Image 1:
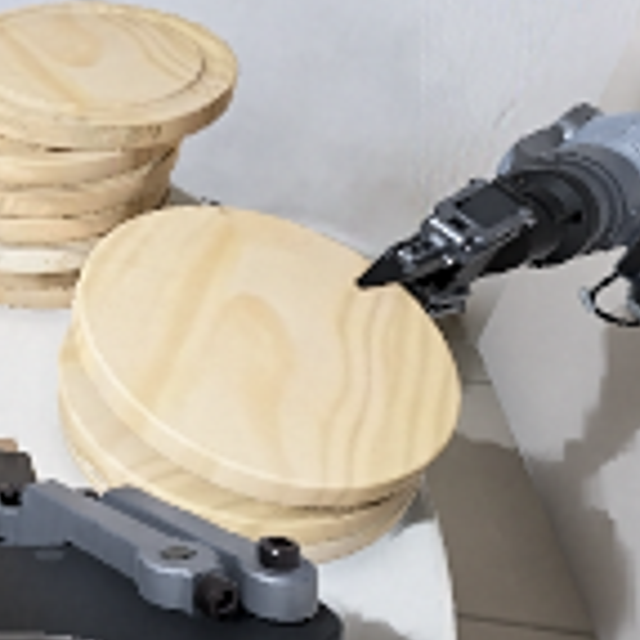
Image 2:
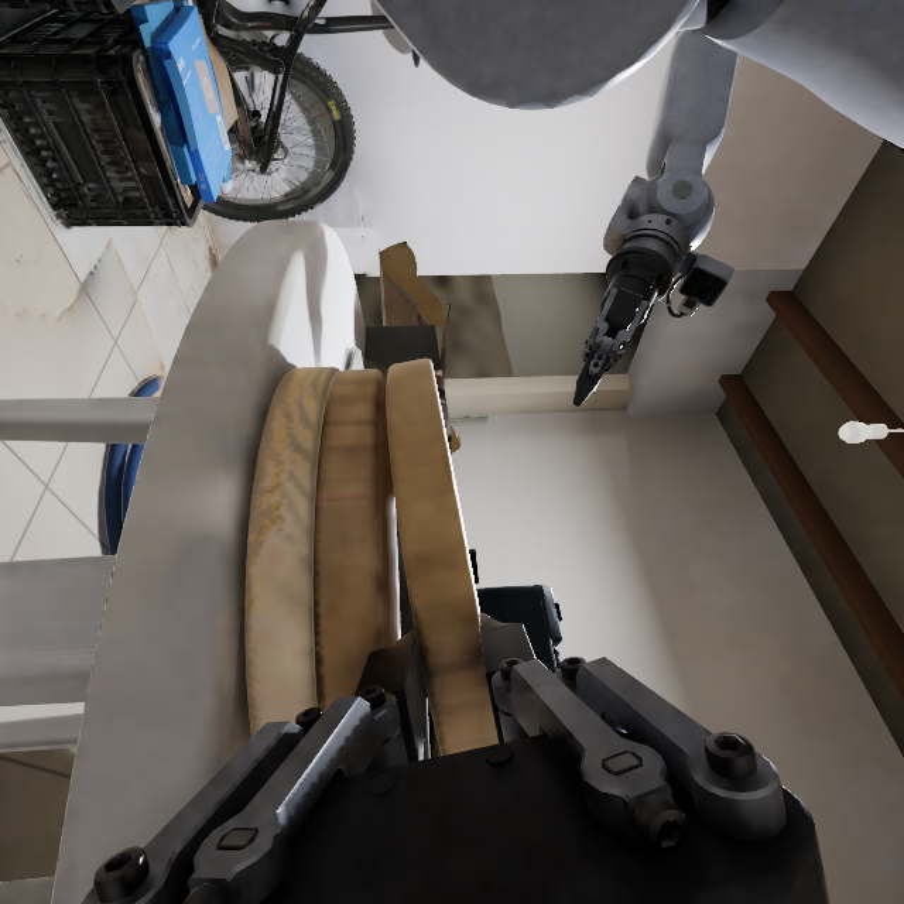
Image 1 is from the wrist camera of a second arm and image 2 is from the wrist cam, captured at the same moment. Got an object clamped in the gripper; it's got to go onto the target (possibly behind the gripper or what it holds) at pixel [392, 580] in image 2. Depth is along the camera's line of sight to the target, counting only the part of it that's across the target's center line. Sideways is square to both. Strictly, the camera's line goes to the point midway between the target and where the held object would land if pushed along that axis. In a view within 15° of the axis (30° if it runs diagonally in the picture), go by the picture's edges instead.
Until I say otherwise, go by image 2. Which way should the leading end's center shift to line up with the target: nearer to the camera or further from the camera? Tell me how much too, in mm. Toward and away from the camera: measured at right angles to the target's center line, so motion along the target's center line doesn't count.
Unclear from this view: probably between 0.0 mm and 12.0 mm further. I'd look again from closer, or from another side.

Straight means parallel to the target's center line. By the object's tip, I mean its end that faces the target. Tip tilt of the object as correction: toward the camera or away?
As correction, the tip should be tilted 6° toward the camera.
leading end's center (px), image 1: [252, 347]
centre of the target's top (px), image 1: [238, 372]
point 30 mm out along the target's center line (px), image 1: [248, 333]
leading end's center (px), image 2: [432, 575]
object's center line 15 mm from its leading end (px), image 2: [462, 569]
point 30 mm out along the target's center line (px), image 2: [453, 576]
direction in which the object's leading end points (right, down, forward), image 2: [-0.98, 0.19, 0.00]
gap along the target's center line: 19.5 mm
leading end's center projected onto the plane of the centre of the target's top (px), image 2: [391, 578]
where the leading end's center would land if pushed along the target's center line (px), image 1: [246, 372]

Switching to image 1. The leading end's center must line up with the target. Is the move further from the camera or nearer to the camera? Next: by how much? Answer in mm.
nearer, 2.0 mm

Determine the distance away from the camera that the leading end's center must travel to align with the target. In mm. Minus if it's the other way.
-2.0

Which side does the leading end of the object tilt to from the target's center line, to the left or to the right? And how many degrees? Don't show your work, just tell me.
left, 9°

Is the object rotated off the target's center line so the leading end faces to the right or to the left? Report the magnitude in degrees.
left, 9°

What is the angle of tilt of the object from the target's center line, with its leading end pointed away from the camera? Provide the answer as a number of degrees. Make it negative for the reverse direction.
1
